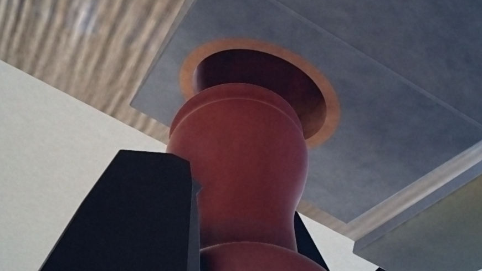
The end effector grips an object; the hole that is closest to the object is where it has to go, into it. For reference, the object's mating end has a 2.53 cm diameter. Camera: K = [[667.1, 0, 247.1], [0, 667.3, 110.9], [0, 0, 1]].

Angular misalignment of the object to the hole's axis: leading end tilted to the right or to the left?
left
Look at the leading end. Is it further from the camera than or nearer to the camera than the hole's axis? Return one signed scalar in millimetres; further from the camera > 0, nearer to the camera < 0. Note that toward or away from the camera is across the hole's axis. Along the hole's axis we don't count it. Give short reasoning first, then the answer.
Leading end at x=236, y=138, hole at x=258, y=100
Gap along the axis ≈ 13.3 mm
Pushed straight in, it lands at x=255, y=87
Its miss has a component of 10.8 px nearer to the camera
Scale that way ≈ 3.16 px/mm
Offset = 10.8 / 3.16 = 3.4 mm
Answer: -3.4
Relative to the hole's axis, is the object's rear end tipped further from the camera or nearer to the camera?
nearer
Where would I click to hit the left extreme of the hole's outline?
x=193, y=75
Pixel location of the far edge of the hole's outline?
x=243, y=137
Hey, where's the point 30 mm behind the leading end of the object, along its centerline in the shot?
x=240, y=252
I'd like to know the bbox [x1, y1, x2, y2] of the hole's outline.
[192, 49, 326, 144]
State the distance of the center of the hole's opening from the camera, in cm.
13.5 cm
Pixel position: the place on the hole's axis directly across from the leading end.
x=239, y=151
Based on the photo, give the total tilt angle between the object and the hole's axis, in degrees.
26°
